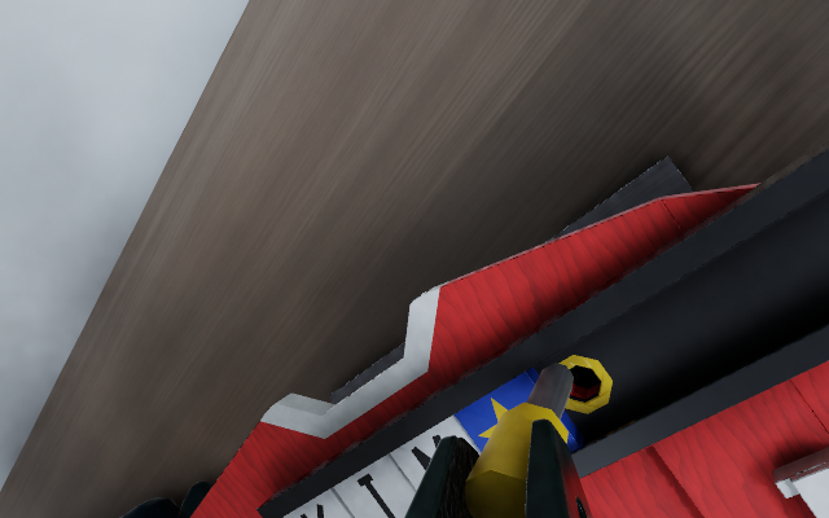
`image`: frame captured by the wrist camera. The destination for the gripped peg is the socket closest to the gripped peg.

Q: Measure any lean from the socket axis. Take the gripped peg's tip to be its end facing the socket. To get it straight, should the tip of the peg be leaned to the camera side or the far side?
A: Lean it 6.3° to the far side.

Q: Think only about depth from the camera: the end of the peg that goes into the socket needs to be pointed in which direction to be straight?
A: Away from the camera

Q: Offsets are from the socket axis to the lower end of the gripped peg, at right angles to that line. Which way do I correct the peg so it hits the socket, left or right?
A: right

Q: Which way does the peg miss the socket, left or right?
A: left

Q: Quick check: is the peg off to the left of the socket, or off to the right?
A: It's off to the left.

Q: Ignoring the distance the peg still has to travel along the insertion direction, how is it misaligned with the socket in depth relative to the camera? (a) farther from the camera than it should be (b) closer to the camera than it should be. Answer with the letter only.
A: b

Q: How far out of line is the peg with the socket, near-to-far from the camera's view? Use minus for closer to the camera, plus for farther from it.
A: -5.3 mm

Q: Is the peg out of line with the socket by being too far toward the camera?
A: Yes
